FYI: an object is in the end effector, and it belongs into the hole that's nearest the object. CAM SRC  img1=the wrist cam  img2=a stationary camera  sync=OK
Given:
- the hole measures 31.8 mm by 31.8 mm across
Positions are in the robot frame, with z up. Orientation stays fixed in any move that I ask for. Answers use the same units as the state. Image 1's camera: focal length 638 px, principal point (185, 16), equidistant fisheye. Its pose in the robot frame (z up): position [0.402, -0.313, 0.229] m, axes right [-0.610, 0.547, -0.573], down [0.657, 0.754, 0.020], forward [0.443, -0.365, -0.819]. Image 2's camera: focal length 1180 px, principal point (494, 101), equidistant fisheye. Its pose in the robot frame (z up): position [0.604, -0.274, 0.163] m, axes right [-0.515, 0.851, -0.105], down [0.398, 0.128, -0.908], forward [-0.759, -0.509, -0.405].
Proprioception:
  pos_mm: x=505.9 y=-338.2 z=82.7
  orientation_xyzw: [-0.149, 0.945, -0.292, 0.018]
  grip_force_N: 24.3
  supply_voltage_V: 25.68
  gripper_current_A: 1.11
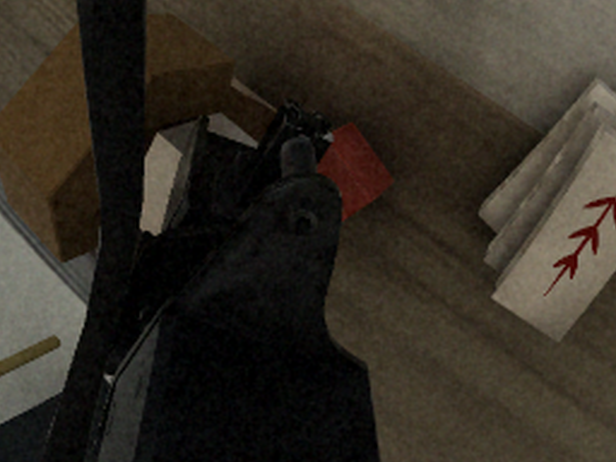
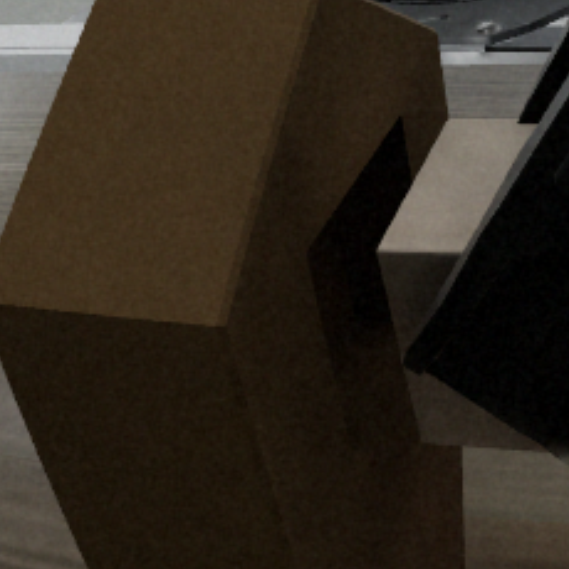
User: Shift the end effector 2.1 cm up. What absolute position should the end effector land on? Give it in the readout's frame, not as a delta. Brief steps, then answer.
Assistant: Now at x=505.9 y=-338.2 z=82.7
Move by x=0.0 y=0.0 z=21.0
x: 505.9 + 0.0 = 505.9
y: -338.2 + 0.0 = -338.2
z: 82.7 + 21.0 = 103.7
So: x=505.9 y=-338.2 z=103.7
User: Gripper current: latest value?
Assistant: 1.11 A
